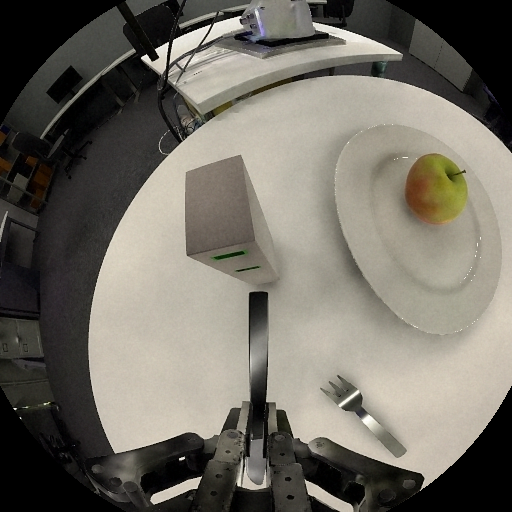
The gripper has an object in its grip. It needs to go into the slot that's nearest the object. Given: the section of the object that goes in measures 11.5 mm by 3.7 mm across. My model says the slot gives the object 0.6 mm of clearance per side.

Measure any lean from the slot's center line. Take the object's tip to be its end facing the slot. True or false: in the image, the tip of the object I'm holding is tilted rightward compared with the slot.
True
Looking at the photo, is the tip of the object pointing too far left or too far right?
It's pointing too far right.
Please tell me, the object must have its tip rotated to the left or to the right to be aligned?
To the left.
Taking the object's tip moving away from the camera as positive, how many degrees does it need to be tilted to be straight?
12°
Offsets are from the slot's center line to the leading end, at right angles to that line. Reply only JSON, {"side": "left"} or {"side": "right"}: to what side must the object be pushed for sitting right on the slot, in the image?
{"side": "left"}
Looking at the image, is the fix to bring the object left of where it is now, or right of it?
The fix is to bring it left.
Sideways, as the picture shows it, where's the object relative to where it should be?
Too far right
